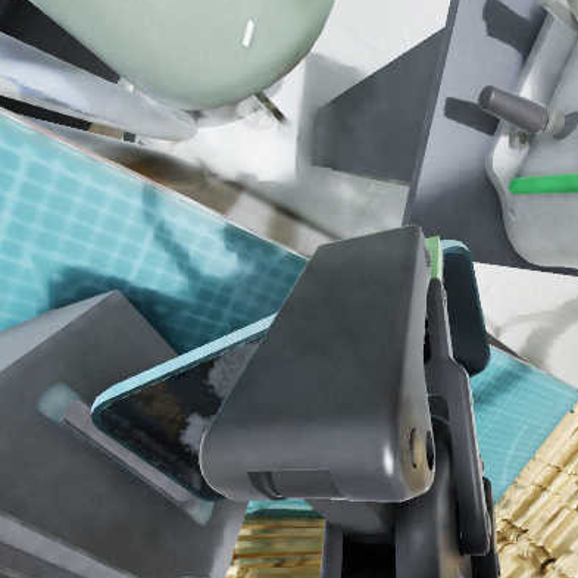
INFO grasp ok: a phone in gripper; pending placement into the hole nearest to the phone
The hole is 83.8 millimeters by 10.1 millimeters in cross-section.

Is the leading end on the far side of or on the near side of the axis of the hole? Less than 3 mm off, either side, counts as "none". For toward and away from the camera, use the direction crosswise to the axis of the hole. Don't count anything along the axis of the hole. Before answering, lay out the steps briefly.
Leading end at [155, 460], hole at [143, 464]
Gap along the axis ≈ 10.3 mm
Pushed straight in, it lands at [135, 466]
Its miss has a component of 8.0 px to the near side
Scale that way ≈ 2.15 px/mm
Offset = 8.0 / 2.15 = 3.7 mm
=> Near side
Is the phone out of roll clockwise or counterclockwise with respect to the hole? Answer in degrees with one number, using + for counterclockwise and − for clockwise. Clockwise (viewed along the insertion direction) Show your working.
Across its leading end, its midline runs from [89, 414] to [204, 495]
Matched to the hole, that would run from [91, 412] to [204, 498]
So it's rolled about 2° counterclockwise
=> 2
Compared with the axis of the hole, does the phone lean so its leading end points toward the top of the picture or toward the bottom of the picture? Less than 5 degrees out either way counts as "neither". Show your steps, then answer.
Leading end at [155, 460]
50 mm back along its center line: [260, 410]
If it were straight, that would be at [256, 433]
The difference has a component of 21.4 px toward the top of the picture
At about 2.29 px/mm, that's 21.4 / 2.29 = 9.3 mm
Its rear end leans asin(9.3 / 50) = 11° that way, so its leading end points toward the bottom of the picture
=> Down
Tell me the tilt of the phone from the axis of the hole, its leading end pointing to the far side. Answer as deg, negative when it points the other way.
-9
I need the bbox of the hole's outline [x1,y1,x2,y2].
[56, 397, 203, 517]
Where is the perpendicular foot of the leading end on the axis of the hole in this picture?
[162, 459]
